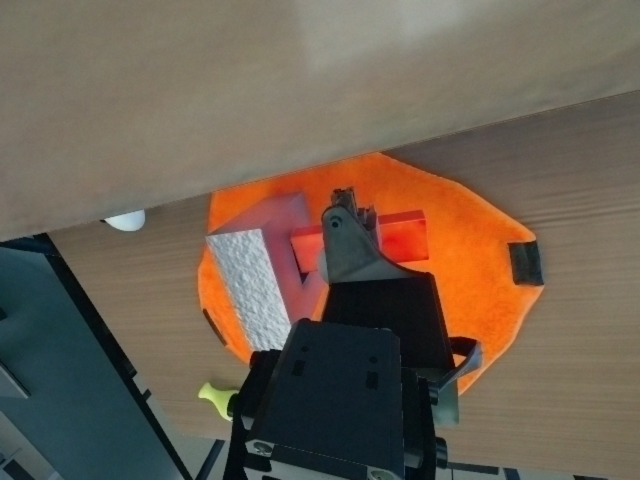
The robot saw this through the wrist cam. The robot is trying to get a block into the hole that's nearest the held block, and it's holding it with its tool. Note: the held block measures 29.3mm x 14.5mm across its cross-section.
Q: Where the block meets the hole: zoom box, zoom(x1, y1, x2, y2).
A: zoom(260, 140, 470, 350)
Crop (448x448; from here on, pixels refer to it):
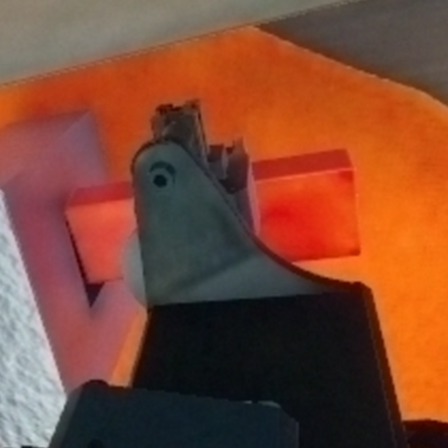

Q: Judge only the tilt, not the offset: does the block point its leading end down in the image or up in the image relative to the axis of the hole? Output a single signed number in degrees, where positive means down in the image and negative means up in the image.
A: 1

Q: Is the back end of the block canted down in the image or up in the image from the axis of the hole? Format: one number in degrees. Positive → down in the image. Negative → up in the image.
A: -1

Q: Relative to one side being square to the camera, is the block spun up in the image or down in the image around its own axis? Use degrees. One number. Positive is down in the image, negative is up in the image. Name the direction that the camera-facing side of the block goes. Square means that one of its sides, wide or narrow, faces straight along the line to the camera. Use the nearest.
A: 28

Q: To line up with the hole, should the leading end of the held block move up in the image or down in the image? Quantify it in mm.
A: 5.8 mm down

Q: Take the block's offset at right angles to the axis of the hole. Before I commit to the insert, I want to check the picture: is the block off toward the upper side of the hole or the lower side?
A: It's off toward the upper side in the picture.

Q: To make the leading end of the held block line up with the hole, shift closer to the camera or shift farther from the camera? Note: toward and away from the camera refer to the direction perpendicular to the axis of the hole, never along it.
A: Farther

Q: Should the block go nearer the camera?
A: No
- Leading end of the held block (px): (80, 236)
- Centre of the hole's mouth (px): (86, 253)
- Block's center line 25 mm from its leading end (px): (153, 227)
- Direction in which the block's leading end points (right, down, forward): [-0.95, 0.13, 0.27]
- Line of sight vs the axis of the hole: 68 degrees

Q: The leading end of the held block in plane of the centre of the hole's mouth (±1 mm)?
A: Yes
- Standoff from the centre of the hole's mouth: 0.7 mm
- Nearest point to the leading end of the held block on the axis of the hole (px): (88, 252)
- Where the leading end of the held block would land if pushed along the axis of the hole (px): (78, 236)
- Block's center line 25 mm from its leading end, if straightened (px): (152, 228)
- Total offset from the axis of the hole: 8.1 mm
